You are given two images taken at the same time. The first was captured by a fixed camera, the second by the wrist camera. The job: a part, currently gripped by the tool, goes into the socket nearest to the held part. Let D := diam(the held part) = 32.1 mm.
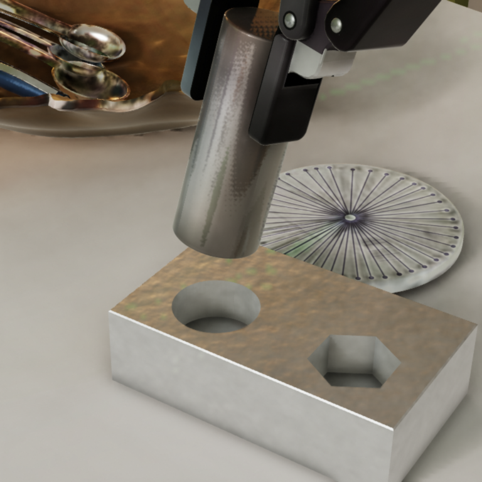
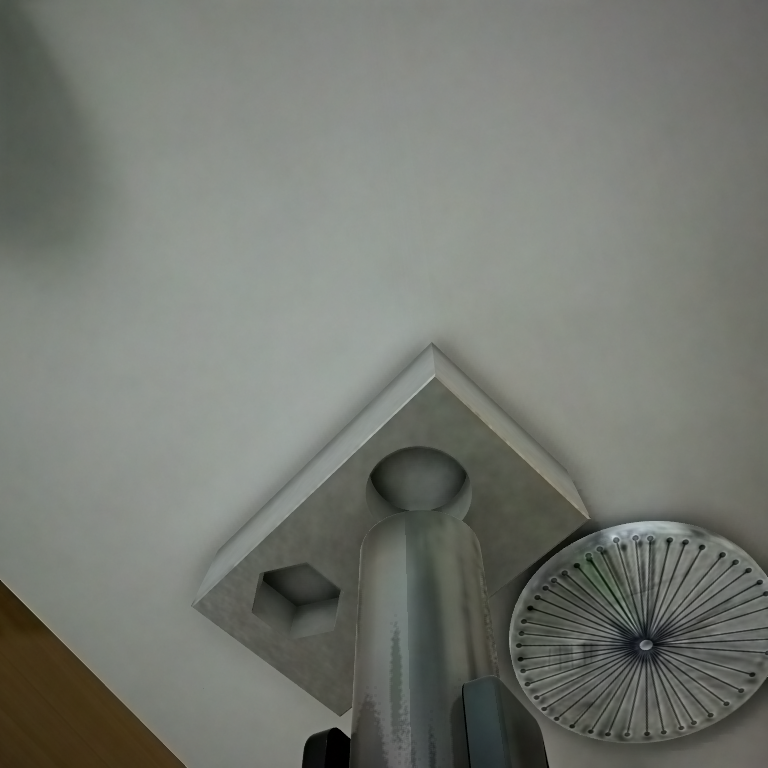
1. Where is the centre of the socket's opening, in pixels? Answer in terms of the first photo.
(216, 305)
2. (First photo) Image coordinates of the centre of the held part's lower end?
(215, 235)
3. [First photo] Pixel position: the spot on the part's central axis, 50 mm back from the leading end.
(248, 110)
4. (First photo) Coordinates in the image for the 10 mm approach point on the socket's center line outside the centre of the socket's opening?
(216, 284)
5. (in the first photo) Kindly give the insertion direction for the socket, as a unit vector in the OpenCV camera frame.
[-0.01, 0.84, 0.55]
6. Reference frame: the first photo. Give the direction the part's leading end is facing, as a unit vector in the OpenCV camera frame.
[-0.24, 0.85, 0.47]
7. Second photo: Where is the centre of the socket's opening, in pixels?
(418, 494)
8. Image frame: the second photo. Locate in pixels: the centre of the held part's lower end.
(420, 551)
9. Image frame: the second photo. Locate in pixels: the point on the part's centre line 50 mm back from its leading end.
(429, 741)
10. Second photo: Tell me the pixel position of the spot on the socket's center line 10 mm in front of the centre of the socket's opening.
(418, 511)
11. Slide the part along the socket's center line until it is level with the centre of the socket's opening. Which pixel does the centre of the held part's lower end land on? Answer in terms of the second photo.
(418, 493)
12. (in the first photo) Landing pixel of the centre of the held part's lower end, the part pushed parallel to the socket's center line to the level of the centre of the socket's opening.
(215, 305)
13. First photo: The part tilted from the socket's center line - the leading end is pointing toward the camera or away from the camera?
toward
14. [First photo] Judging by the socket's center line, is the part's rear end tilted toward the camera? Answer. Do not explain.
no
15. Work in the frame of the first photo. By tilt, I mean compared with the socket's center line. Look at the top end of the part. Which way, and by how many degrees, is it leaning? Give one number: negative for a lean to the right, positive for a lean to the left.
-13°
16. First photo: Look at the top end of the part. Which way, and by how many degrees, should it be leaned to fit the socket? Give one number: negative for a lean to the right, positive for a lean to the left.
+13°
